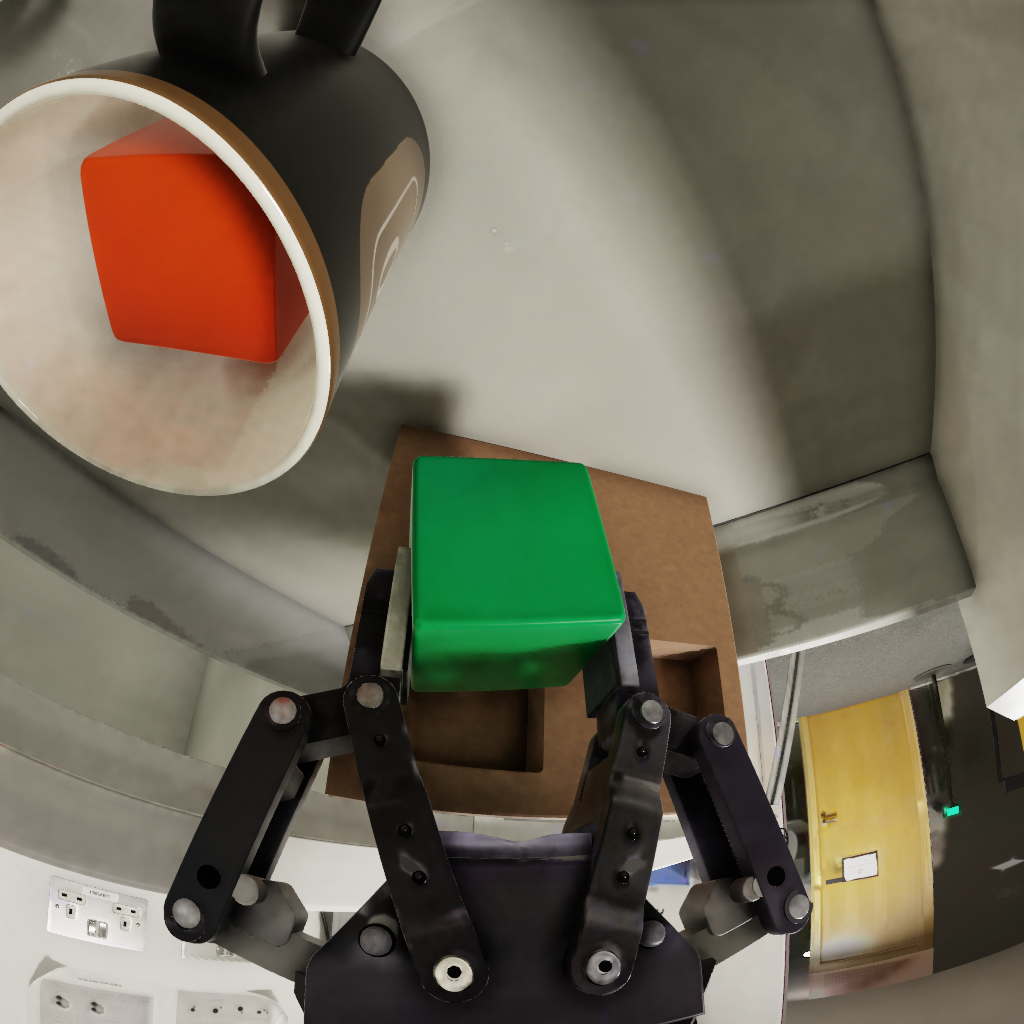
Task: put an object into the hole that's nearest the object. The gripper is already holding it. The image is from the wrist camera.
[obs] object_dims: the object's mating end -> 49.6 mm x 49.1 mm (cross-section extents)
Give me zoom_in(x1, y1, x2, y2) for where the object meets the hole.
zoom_in(310, 390, 750, 830)
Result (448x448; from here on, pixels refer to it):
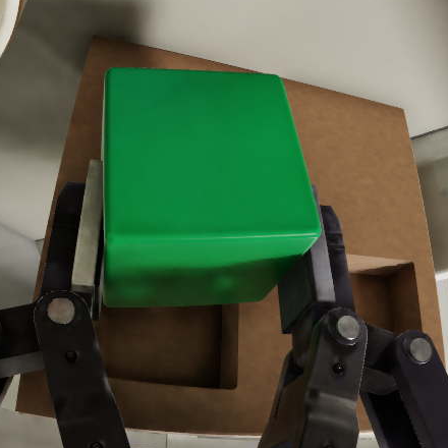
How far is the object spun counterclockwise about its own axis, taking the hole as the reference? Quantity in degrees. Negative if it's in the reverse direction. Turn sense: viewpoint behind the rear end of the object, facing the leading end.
9
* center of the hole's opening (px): [161, 302]
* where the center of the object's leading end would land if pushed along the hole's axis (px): [174, 238]
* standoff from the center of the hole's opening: 4.2 mm
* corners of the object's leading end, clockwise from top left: [100, 166], [240, 168], [263, 302], [102, 309]
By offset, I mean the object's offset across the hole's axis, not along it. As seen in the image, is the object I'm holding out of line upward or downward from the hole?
upward
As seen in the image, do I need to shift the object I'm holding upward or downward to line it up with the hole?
downward
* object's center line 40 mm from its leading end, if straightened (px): [214, 173]
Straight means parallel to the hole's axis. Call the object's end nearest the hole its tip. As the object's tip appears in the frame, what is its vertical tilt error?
Tip tilted down
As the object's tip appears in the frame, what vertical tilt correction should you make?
Tip tilted up
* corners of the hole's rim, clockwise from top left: [92, 214], [240, 239], [237, 390], [68, 371]
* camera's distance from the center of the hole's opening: 16.0 cm
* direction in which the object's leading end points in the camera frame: [-0.18, 0.60, 0.78]
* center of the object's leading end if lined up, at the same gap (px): [164, 299]
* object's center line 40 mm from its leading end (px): [199, 165]
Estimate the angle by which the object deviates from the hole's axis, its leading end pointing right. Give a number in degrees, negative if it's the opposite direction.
6
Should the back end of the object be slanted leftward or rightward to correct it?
It should be slanted rightward.
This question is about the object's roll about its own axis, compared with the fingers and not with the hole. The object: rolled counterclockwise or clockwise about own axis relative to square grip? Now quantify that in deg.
counterclockwise, 7 degrees
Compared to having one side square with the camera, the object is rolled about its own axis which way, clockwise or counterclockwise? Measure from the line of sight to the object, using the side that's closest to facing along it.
counterclockwise
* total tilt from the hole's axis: 6 degrees
